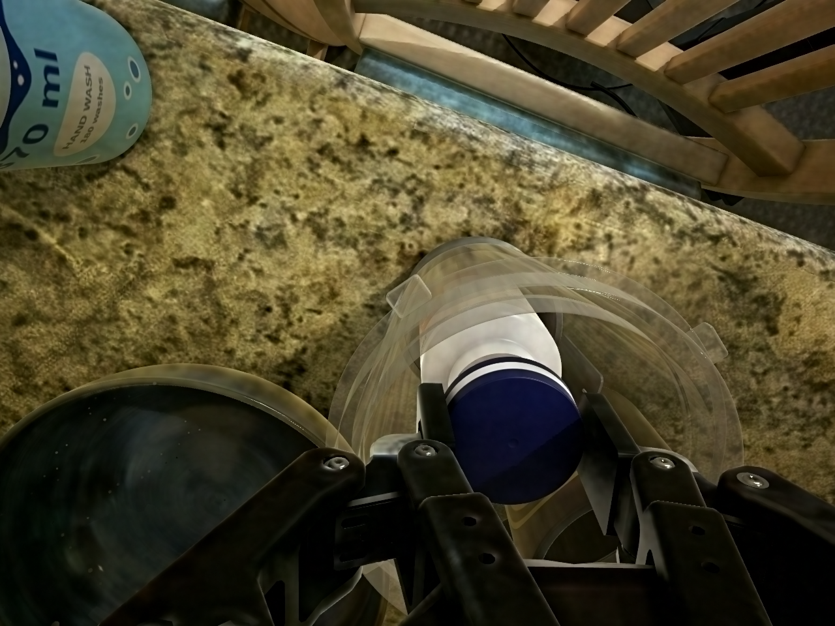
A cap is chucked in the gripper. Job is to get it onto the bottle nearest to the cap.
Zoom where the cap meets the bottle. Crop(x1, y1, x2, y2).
crop(420, 320, 640, 540)
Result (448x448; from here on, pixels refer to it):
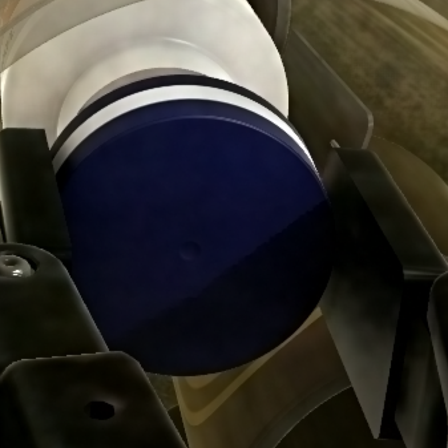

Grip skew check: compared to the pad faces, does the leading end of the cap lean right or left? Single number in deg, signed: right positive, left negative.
1

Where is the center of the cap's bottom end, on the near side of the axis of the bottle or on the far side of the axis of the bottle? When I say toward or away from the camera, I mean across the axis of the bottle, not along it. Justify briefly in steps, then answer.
Leading end at (175, 204), bottle at (161, 161)
Gap along the axis ≈ 17.9 mm
Pushed straight on, it lands at (158, 152)
Its miss has a component of 9.7 px to the near side
Scale that way ≈ 5.82 px/mm
Offset = 9.7 / 5.82 = 1.7 mm
Answer: near side
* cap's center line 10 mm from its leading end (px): (185, 238)
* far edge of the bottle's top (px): (189, 247)
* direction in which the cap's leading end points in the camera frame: [0.00, -0.29, 0.96]
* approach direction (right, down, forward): [-0.01, -0.28, 0.96]
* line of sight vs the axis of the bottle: 26 degrees
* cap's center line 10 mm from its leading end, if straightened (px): (186, 238)
